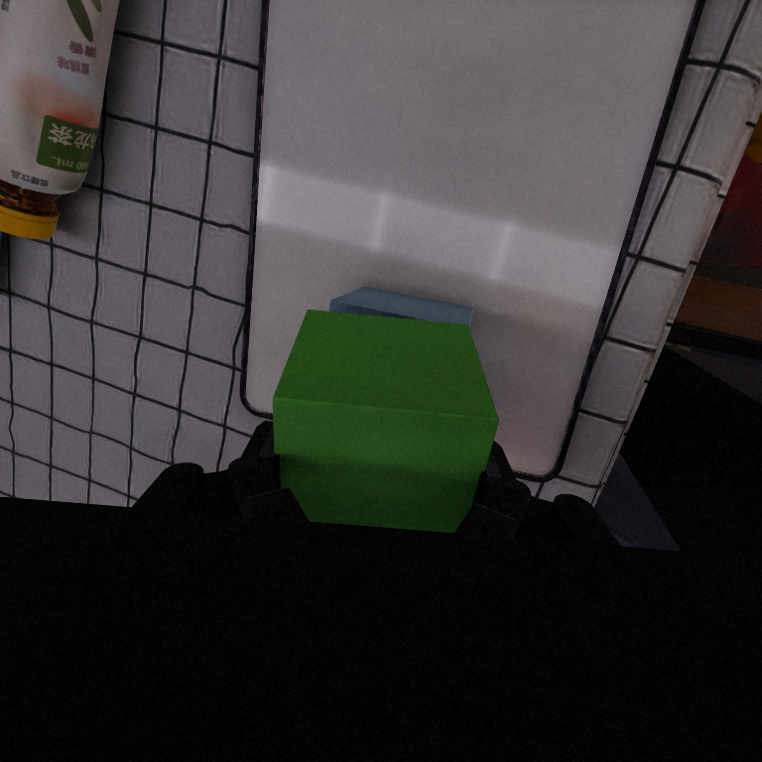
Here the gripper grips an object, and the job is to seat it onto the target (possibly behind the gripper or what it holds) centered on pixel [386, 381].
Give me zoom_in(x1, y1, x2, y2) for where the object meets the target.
zoom_in(140, 190, 520, 570)
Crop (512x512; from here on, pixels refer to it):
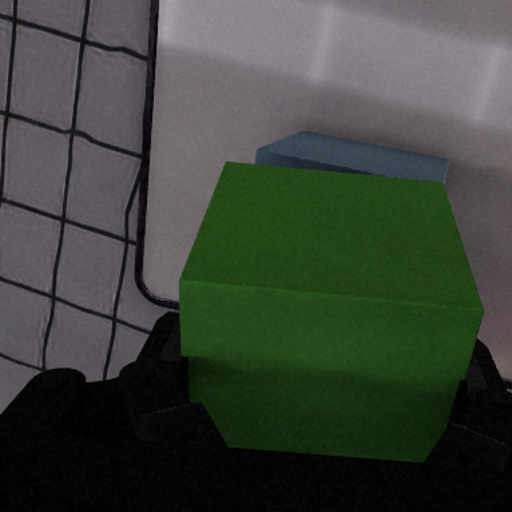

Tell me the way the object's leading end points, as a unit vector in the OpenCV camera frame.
[0.02, -0.52, 0.85]

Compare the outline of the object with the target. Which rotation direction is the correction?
Clockwise

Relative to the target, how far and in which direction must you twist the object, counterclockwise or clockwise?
Twist it 3° clockwise.

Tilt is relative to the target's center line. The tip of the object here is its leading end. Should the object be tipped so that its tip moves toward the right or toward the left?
Its tip should move toward the right.

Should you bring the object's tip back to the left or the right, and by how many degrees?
The right, 10°

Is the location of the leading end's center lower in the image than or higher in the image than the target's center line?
Higher

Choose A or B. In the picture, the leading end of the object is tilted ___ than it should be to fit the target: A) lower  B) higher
B

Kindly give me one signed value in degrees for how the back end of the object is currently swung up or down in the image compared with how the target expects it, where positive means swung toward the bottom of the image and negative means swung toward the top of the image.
+14°

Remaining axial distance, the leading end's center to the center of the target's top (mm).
15 mm

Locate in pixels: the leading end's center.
(325, 261)

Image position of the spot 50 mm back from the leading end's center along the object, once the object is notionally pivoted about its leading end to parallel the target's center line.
(288, 313)

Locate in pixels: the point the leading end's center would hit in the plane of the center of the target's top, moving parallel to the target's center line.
(333, 249)

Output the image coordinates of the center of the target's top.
(332, 258)

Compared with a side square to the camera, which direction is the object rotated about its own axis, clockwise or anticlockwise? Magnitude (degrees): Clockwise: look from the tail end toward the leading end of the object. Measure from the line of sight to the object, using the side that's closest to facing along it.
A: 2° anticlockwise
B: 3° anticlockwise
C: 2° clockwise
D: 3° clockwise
D
